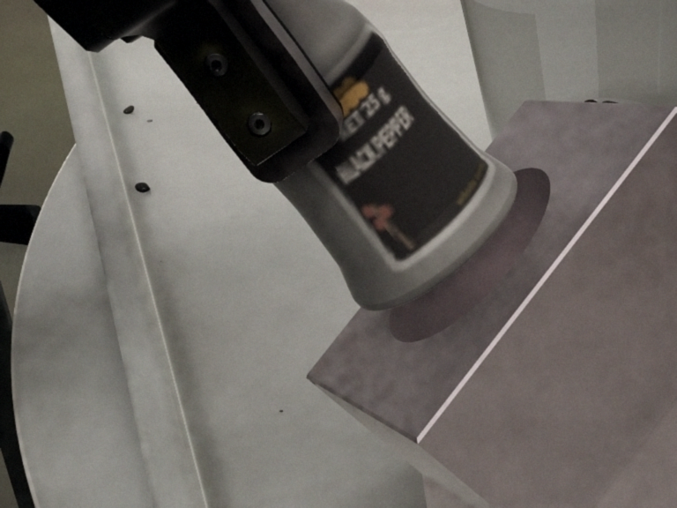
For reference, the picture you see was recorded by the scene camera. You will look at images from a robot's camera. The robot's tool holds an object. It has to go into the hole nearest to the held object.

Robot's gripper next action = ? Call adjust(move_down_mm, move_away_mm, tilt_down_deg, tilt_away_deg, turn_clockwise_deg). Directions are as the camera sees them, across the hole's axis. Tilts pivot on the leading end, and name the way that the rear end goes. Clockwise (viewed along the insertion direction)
adjust(-2.4, -4.5, 7, 1, 0)
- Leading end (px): (437, 241)
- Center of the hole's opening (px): (467, 253)
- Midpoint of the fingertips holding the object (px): (322, 115)
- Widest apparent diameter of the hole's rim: 223 px
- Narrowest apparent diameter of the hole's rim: 80 px
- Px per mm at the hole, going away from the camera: 1.7
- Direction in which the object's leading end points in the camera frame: [0.63, 0.71, 0.32]
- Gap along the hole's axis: 6 mm
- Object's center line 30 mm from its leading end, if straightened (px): (337, 152)
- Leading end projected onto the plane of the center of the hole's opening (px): (454, 256)
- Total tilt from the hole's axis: 7 degrees
